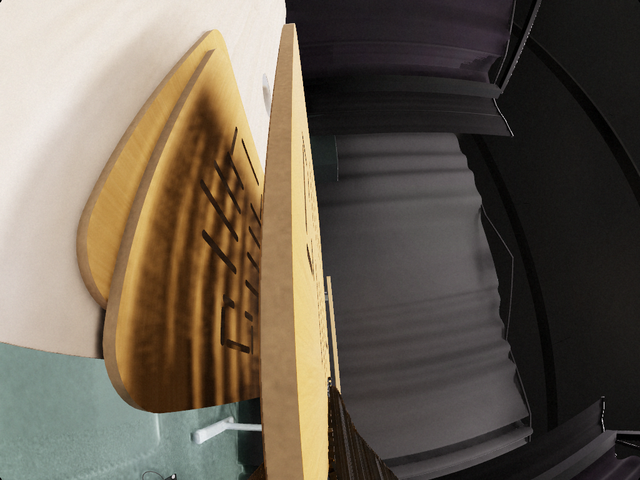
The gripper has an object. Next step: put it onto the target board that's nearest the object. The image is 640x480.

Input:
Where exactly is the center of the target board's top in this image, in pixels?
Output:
(243, 243)

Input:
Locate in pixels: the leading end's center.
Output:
(307, 263)

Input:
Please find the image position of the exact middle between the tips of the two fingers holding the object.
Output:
(324, 392)

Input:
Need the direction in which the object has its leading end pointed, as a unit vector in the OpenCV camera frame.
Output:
[-1.00, 0.09, 0.02]

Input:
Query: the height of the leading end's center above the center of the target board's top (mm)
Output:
31 mm

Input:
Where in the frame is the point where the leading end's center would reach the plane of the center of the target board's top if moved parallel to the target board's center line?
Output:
(233, 269)

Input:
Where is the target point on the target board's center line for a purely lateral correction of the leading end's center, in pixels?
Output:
(307, 237)

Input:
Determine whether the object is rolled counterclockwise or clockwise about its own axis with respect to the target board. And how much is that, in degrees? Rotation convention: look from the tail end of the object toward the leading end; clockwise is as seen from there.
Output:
0 deg

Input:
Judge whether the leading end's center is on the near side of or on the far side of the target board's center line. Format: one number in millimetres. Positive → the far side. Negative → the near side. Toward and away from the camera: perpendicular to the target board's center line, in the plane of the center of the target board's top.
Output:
-17

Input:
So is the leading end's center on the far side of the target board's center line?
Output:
no

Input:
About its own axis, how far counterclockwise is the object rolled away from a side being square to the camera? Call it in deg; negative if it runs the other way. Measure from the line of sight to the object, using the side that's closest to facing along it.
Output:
-24

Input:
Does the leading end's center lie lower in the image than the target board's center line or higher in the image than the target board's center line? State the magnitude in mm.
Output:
lower, 11 mm
